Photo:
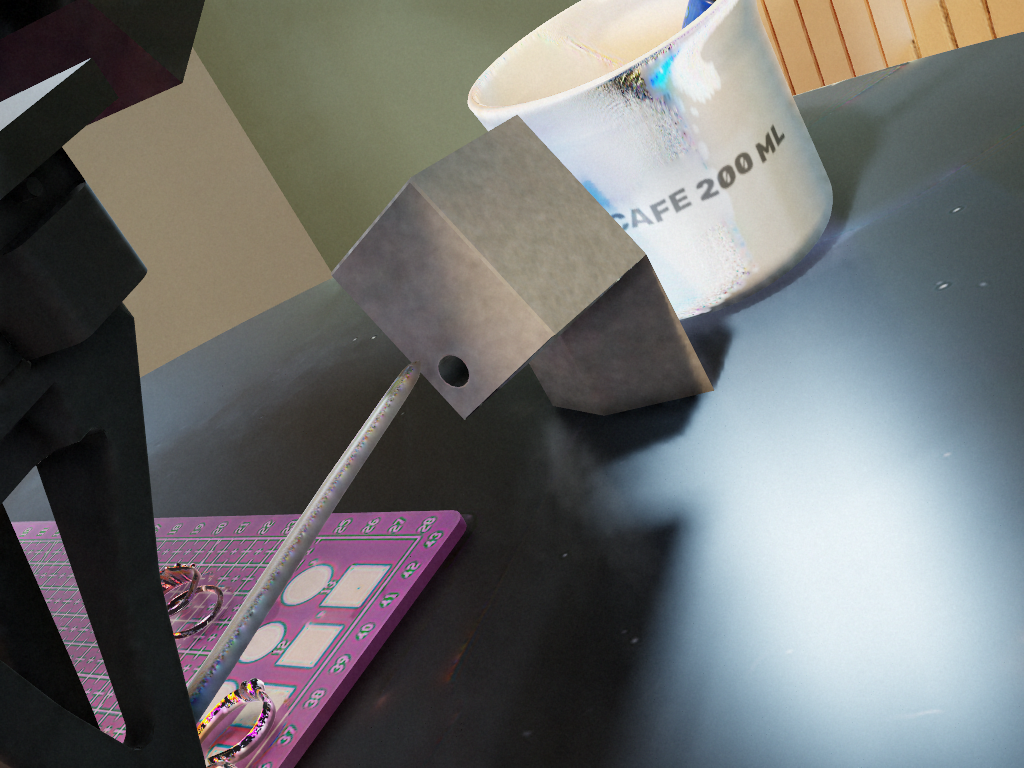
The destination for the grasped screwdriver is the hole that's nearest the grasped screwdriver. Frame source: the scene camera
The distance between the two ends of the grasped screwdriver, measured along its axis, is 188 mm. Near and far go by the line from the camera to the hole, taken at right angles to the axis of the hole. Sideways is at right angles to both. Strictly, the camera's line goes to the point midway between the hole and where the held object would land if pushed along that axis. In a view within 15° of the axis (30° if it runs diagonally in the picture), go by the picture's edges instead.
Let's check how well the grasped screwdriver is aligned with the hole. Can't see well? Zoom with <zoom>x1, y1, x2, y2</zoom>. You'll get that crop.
<zoom>290, 260, 490, 460</zoom>
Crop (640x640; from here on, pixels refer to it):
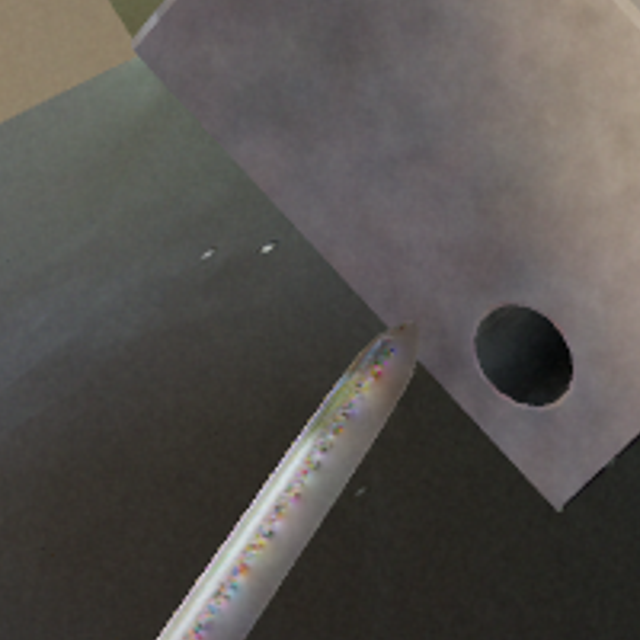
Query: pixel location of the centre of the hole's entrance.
(523, 355)
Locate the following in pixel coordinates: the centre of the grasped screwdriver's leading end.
(413, 325)
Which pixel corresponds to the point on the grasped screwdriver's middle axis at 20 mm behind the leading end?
(277, 520)
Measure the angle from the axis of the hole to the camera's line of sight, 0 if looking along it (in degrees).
41
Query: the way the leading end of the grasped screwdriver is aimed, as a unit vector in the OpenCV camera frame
[0.38, -0.62, 0.69]
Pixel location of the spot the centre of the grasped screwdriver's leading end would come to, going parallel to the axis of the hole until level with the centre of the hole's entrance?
(451, 295)
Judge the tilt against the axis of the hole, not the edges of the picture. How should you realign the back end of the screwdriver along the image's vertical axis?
Tilt it up
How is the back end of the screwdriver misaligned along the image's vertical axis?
Tilted down
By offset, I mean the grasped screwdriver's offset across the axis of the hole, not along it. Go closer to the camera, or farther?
Closer.
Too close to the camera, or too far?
Too far.
